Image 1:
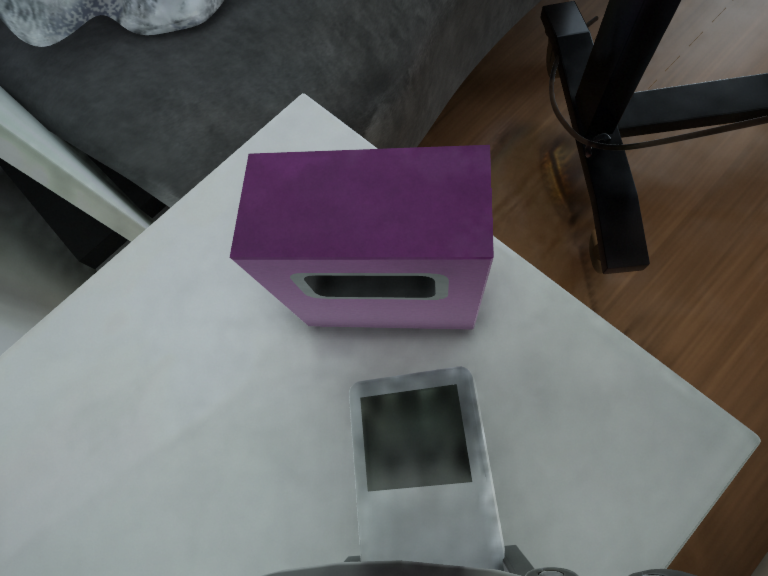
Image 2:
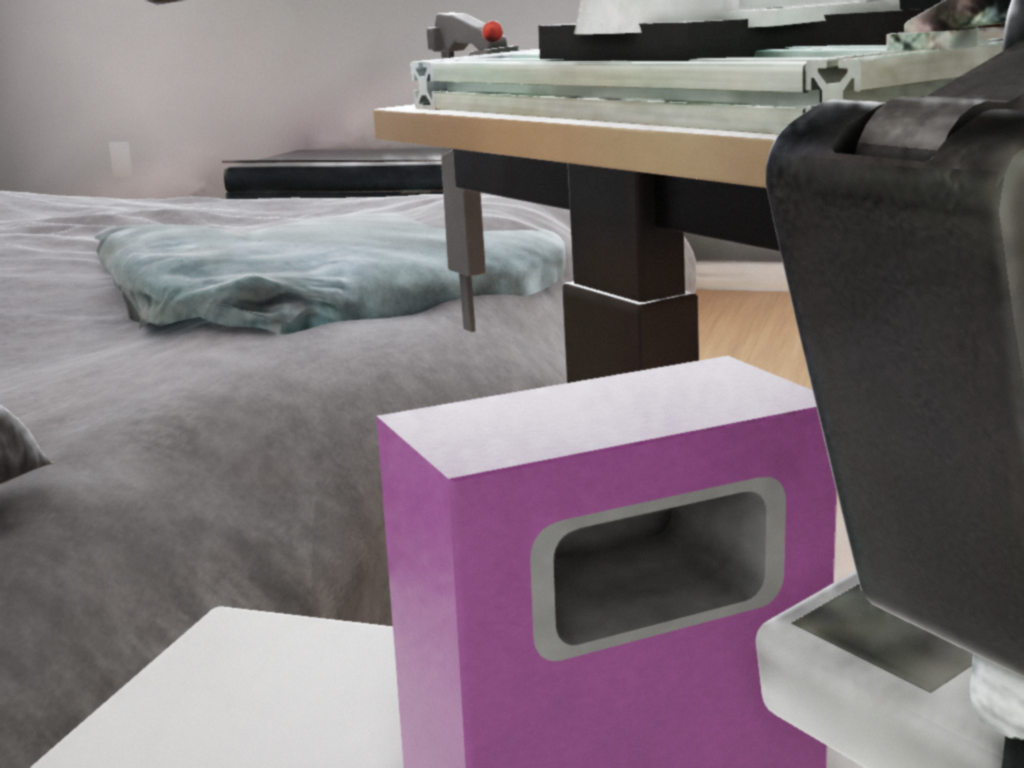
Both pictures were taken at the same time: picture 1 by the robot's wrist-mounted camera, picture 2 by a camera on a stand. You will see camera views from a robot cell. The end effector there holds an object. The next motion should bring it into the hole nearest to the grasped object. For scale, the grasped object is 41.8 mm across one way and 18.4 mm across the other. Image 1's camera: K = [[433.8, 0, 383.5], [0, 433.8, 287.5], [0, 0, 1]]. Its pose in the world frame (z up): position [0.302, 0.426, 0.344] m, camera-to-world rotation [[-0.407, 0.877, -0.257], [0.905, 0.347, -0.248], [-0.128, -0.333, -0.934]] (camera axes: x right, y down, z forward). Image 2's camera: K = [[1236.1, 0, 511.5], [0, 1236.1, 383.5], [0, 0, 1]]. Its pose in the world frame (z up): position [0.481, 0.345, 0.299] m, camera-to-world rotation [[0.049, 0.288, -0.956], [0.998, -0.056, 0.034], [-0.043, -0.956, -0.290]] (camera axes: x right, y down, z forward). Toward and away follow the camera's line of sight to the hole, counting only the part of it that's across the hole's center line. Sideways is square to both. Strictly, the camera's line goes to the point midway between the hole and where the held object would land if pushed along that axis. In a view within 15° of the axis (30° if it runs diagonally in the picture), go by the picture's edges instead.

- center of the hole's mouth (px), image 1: (371, 287)
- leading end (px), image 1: (411, 376)
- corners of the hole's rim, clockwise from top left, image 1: (300, 275), (434, 275), (435, 297), (318, 296)
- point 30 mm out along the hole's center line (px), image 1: (365, 368)
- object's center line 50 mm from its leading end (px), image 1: (431, 542)
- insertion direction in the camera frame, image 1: [0.05, -0.94, 0.33]
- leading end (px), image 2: (835, 617)
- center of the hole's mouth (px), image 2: (664, 566)
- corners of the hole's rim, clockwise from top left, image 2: (552, 534), (766, 486), (764, 595), (556, 650)
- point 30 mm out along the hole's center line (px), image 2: (753, 632)
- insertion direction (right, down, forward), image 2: [-0.41, -0.25, 0.88]
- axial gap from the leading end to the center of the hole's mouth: 32 mm
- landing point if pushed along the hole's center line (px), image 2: (732, 550)
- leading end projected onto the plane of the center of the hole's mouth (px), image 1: (413, 287)
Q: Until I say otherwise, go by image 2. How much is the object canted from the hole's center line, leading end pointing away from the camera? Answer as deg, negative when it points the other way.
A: -6
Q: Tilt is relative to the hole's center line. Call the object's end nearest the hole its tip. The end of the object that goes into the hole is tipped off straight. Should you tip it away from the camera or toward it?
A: away
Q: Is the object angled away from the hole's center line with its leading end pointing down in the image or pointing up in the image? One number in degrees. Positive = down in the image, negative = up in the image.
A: 7
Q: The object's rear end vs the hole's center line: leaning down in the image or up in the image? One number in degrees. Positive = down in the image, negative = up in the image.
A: -7
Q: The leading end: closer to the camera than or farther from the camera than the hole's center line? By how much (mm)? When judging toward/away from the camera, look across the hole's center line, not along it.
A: farther, 12 mm
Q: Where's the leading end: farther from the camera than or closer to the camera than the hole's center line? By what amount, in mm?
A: farther, 12 mm
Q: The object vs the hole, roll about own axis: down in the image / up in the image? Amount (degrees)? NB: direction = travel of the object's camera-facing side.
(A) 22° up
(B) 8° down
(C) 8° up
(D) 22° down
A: B
